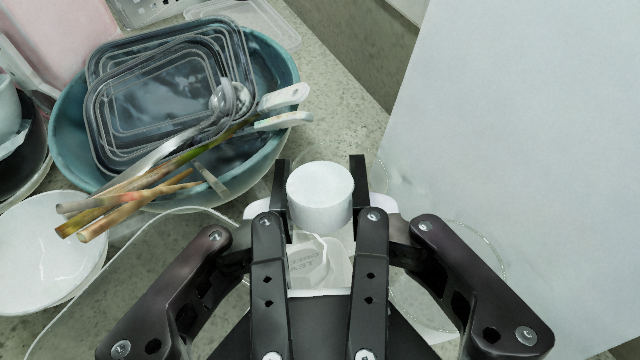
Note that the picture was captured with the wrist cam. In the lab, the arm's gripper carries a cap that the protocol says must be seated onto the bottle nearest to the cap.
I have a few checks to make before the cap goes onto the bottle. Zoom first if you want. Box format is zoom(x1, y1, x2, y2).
zoom(230, 110, 420, 300)
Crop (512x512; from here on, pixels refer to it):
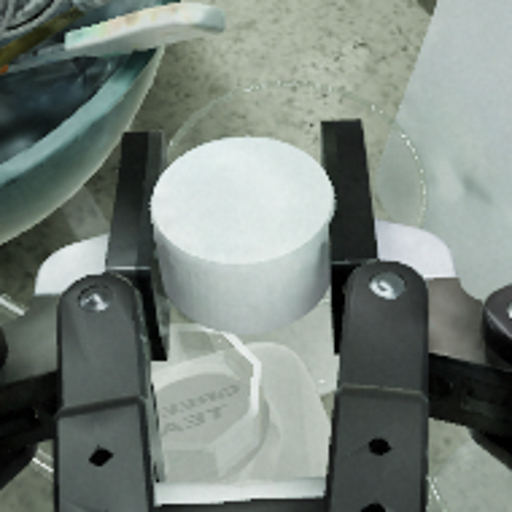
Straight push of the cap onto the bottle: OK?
Not yet. Tilt the cap's upper end 12 degrees toward the camera, pivoting on its lower end. Move the cap 12 mm left and 15 mm toward the camera. Then guide it straight on.
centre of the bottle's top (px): (192,384)
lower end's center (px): (247,265)
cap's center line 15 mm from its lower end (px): (242,203)
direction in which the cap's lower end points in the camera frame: [0.05, 0.72, 0.69]
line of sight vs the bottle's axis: 24 degrees
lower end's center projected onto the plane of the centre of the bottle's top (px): (250,296)
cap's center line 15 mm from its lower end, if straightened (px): (242,218)
